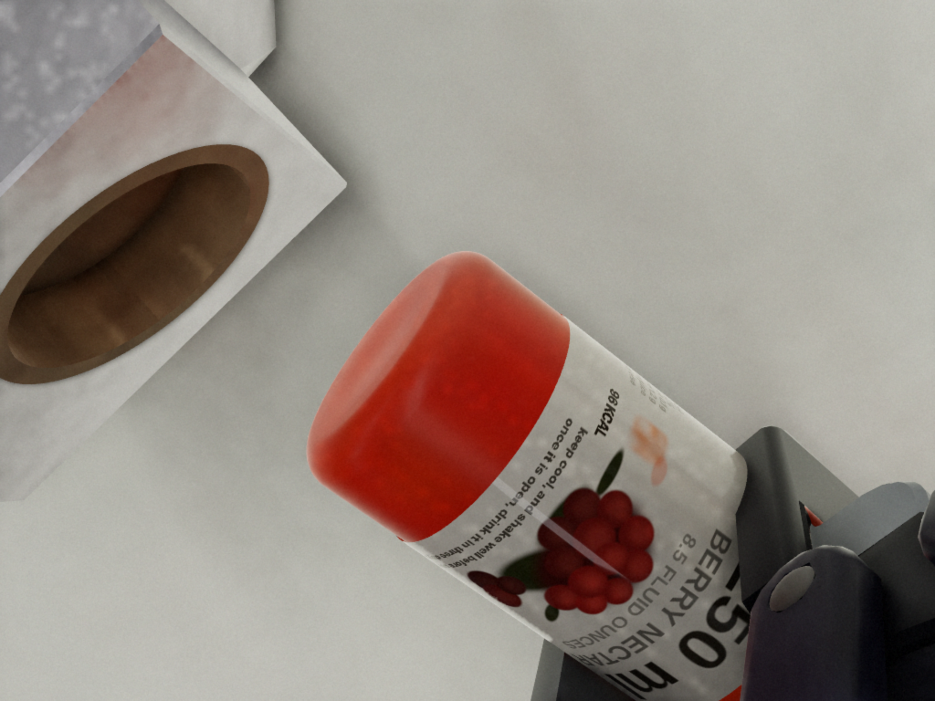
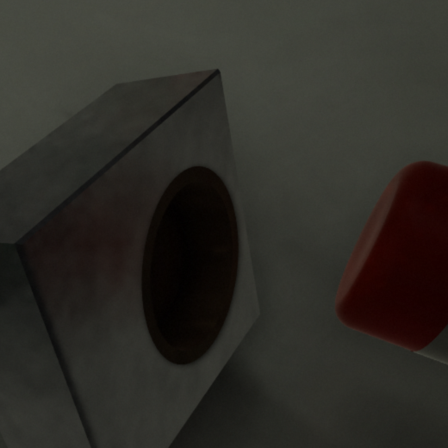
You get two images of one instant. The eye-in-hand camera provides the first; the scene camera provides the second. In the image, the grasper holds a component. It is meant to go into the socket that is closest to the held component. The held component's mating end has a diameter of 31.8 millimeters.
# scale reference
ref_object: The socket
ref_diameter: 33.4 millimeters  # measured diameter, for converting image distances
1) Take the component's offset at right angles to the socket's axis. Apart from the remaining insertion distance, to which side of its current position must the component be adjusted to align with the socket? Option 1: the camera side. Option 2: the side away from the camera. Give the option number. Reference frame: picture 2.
1
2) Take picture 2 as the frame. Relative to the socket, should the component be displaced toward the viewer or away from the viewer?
Toward the viewer
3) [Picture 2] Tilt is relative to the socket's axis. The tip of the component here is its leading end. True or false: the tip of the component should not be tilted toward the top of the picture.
True
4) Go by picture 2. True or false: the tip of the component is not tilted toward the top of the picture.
False
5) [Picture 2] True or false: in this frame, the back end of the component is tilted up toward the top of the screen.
False
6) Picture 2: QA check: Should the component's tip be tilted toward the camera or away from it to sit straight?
The tip should be tilted 22° away from the camera.
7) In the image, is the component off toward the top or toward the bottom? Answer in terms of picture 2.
Top
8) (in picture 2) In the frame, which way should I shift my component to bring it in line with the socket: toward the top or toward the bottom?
bottom
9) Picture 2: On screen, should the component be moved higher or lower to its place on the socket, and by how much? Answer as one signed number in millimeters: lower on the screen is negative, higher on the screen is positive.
-6.8 mm
